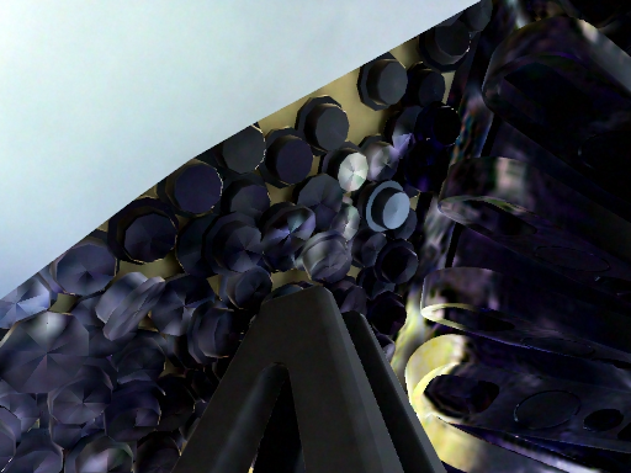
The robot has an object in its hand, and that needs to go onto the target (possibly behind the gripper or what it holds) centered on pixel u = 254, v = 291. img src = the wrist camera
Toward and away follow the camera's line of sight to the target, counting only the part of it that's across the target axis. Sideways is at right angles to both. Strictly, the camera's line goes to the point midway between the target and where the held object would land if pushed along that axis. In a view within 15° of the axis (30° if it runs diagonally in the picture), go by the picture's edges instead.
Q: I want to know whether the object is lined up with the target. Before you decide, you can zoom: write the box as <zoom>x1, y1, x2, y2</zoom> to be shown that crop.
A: <zoom>190, 250, 320, 380</zoom>
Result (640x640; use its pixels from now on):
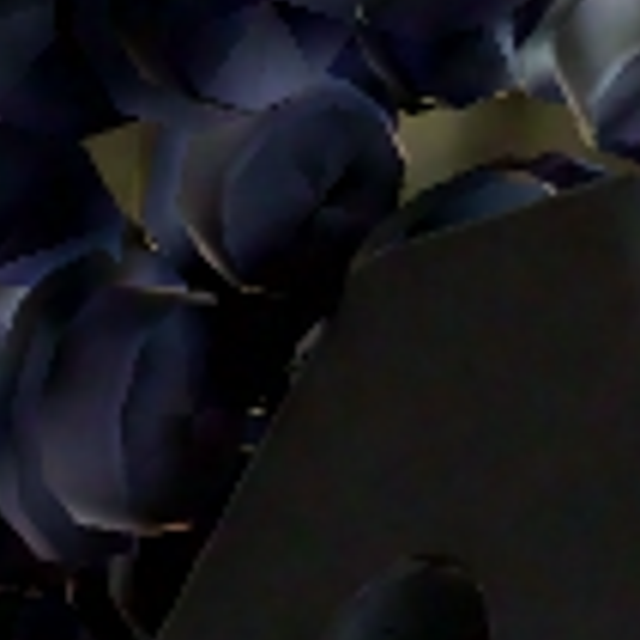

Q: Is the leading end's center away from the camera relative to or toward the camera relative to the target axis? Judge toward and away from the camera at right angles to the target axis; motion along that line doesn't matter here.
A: away

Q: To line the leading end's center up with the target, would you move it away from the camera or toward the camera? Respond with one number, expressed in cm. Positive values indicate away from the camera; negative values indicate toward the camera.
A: -0.36

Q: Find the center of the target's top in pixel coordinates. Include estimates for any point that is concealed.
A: (318, 204)

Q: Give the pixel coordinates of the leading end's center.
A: (455, 308)

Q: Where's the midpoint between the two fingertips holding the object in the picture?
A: (612, 276)

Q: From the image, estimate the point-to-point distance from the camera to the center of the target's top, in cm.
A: 10.0 cm

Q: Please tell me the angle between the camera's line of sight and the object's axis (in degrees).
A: 46°

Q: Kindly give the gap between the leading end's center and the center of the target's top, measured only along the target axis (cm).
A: 0.70 cm

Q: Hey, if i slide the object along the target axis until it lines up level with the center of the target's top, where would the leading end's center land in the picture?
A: (370, 237)
